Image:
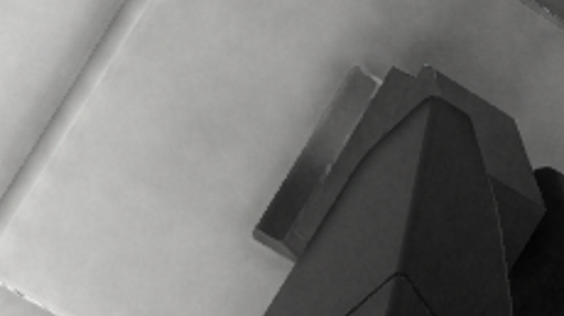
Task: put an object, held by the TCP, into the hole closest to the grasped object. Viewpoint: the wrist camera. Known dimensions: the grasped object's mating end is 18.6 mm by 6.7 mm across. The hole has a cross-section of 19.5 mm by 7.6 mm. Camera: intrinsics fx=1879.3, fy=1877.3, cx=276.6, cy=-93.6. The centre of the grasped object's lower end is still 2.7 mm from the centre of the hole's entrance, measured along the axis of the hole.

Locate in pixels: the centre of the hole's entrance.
x=334, y=168
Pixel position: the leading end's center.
x=370, y=164
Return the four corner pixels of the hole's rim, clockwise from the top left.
x=355, y=64, x=415, y=102, x=313, y=271, x=251, y=235
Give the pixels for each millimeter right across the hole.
9.7
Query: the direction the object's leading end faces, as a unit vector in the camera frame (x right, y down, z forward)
[-0.30, -0.10, 0.95]
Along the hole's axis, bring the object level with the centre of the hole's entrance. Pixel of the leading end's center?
x=360, y=158
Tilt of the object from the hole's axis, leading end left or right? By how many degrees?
0.3° left
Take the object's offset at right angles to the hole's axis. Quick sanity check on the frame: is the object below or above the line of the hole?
Above
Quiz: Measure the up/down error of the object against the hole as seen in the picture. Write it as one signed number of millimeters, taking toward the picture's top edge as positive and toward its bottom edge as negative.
+0.8 mm
